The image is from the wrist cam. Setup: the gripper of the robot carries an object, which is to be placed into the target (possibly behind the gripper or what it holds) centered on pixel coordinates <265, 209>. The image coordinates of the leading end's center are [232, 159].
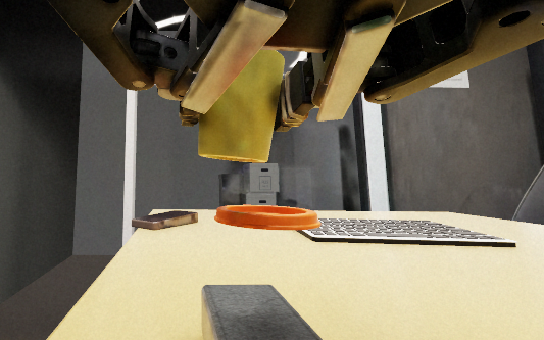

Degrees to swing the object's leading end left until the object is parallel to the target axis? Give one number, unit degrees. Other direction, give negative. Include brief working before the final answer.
Leading end at [232, 159]
30 mm back along its center line: [237, 103]
If it were straight, that would be at [231, 103]
The difference has a component of 5.9 px right
At about 1.88 px/mm, that's 5.9 / 1.88 = 3.1 mm
Its rear end leans asin(3.1 / 30) = 6° that way, so its leading end points left
Answer: -6
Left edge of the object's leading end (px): [198, 155]
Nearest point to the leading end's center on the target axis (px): [263, 159]
